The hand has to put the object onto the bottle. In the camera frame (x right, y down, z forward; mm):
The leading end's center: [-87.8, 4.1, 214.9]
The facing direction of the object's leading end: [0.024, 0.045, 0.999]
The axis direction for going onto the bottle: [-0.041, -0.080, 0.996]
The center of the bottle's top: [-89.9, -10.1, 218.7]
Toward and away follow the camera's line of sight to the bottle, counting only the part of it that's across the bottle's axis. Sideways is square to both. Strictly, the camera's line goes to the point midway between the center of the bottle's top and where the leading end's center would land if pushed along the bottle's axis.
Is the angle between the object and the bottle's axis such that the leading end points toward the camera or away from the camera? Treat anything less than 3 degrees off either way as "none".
none

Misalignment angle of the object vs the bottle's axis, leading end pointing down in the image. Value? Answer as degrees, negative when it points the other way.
8

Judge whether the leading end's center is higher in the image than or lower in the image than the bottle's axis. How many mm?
14.0 mm lower
